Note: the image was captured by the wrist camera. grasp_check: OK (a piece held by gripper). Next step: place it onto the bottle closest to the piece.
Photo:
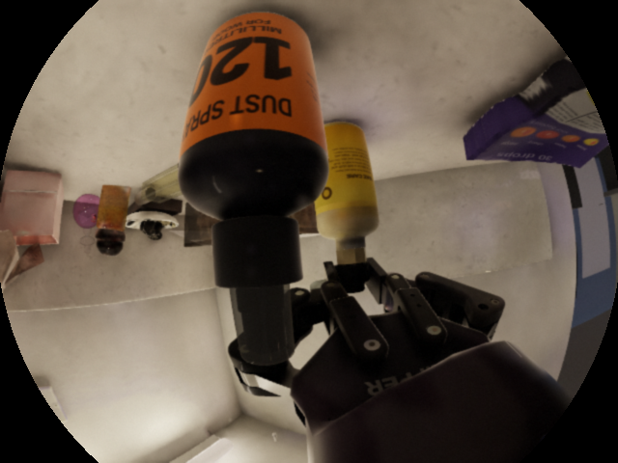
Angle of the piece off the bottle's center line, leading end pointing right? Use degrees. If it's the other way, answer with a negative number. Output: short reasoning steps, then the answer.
Leading end at (350, 263)
20 mm back along its center line: (352, 290)
If it were straight, that would be at (352, 290)
The difference has a component of 0.1 px left
At about 1.34 px/mm, that's 0.1 / 1.34 = 0.1 mm
Its tail end leans asin(0.1 / 20) = 0° that way
Answer: 0
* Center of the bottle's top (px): (352, 262)
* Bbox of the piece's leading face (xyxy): [331, 261, 368, 266]
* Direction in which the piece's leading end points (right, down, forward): [-0.09, -0.99, 0.11]
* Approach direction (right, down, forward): [-0.10, -0.99, 0.10]
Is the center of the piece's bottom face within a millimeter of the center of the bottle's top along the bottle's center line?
Yes
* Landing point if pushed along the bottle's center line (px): (350, 262)
